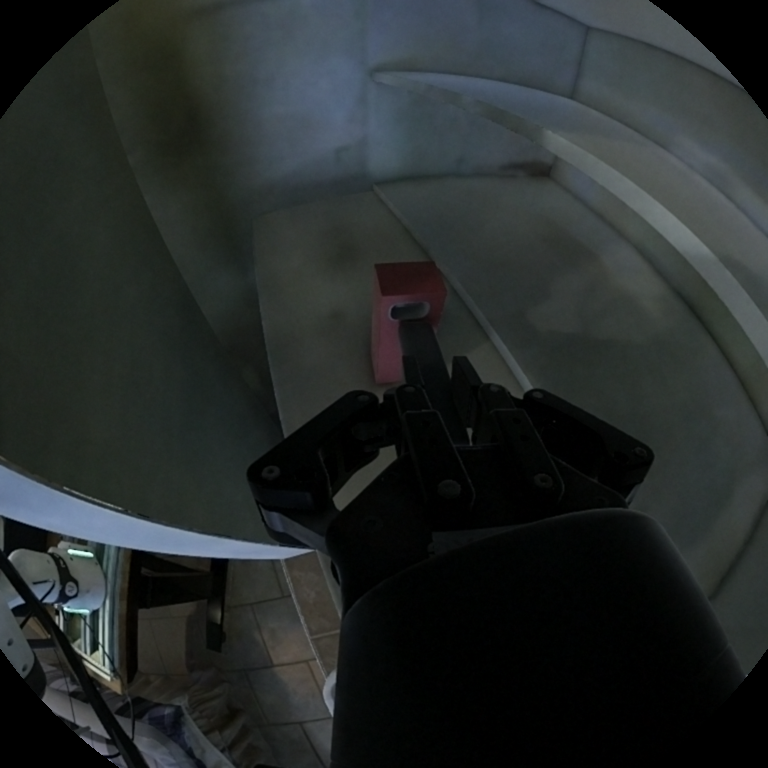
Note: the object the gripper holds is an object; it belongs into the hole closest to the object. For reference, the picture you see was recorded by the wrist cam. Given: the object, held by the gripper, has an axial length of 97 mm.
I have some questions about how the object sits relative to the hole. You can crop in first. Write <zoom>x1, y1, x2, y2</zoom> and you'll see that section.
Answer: <zoom>300, 260, 510, 470</zoom>
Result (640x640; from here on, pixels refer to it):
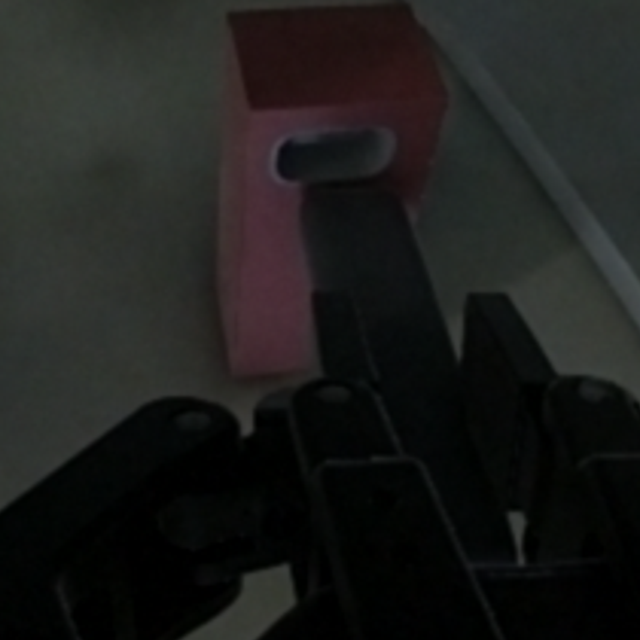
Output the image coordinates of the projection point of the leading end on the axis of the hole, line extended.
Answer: (336, 165)
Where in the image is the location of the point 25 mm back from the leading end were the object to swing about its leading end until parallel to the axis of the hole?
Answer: (373, 296)
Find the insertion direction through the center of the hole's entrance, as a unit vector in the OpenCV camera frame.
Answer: [-0.16, -0.86, 0.49]
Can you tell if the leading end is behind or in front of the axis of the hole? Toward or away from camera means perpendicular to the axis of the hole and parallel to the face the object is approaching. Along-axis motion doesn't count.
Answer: behind
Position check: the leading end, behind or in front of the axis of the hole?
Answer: behind
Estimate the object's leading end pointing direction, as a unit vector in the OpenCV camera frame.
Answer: [-0.11, -0.75, 0.65]
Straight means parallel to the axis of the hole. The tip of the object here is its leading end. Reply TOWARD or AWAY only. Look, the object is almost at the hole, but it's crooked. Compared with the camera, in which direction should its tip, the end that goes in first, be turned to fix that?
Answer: TOWARD
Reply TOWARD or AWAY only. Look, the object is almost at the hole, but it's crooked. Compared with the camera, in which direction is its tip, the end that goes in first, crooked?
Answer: AWAY
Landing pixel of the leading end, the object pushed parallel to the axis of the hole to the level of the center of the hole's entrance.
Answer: (345, 196)
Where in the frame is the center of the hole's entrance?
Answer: (333, 156)
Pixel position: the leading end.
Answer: (347, 204)
